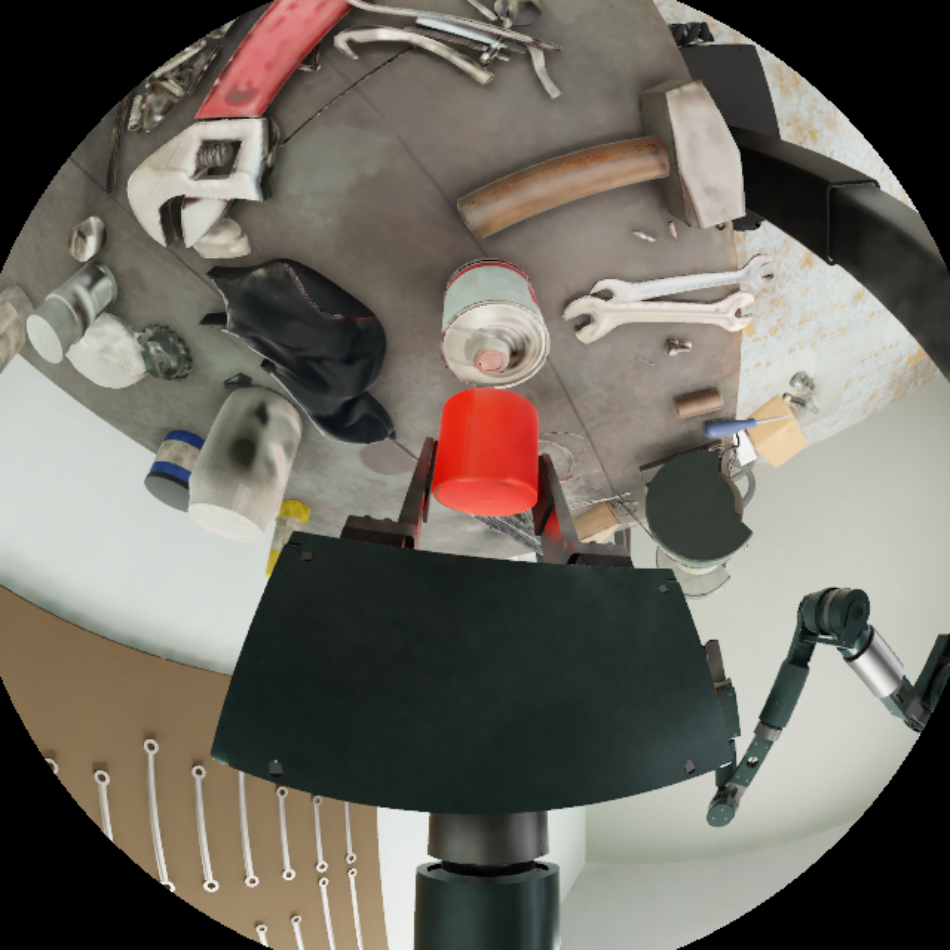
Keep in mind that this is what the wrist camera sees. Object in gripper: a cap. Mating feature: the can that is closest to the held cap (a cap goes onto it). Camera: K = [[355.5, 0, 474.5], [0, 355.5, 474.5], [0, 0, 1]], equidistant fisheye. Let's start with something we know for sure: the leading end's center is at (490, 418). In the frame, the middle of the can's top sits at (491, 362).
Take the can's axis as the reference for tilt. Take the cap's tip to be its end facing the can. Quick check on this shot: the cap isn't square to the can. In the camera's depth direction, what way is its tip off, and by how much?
Toward the camera, 7.7°
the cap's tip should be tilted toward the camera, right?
no
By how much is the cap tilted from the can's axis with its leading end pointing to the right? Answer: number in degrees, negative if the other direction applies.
6.4
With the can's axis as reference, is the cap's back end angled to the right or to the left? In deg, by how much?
left, 6.4°
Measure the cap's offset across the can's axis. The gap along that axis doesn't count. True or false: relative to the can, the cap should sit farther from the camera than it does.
False
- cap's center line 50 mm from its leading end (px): (484, 497)
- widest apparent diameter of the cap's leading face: 96 px
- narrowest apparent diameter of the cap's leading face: 55 px
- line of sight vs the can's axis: 38.4°
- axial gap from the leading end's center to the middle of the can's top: 34.2 mm
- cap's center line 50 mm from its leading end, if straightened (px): (494, 491)
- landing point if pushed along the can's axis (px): (487, 379)
